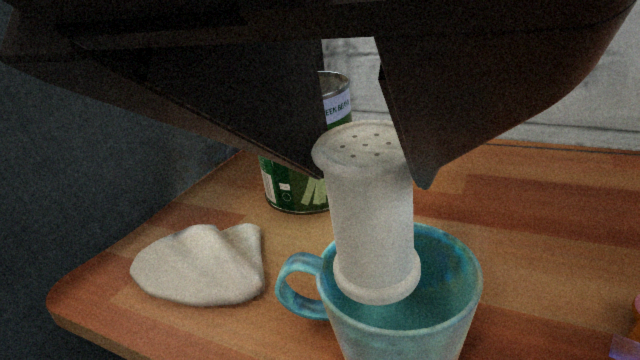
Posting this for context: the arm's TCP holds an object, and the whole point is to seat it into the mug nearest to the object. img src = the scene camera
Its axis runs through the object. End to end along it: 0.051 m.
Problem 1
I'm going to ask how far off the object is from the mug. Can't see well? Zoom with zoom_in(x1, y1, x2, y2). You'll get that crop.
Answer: zoom_in(230, 0, 590, 360)
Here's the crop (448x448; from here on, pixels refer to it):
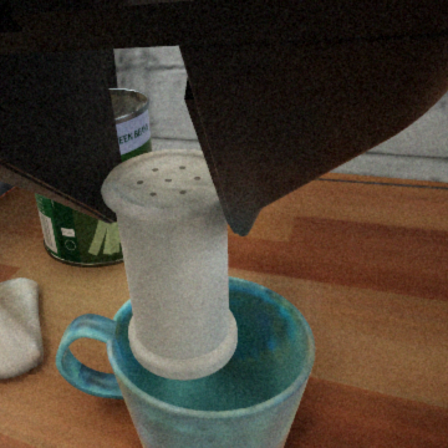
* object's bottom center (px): [182, 337]
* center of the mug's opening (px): [206, 332]
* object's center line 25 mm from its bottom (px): [176, 268]
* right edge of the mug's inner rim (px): [306, 331]
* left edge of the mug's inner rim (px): [112, 333]
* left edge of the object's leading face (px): [130, 338]
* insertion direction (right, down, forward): [0.12, 0.87, 0.48]
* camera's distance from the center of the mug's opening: 14.7 cm
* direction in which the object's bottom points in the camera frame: [0.14, 0.82, 0.55]
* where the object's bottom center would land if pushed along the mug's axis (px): [183, 348]
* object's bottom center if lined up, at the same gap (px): [206, 322]
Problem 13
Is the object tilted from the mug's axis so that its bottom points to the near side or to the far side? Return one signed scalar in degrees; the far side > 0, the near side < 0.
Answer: +5.3
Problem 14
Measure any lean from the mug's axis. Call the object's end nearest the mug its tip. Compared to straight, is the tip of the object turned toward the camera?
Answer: No
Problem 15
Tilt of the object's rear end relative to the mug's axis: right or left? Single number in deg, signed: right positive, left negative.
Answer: -0.9
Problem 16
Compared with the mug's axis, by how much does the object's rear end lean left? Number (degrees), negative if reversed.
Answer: +0.9
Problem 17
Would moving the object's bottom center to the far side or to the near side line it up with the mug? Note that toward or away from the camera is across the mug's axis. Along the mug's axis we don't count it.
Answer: far side
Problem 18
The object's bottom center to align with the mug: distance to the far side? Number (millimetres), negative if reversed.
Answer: +6.5
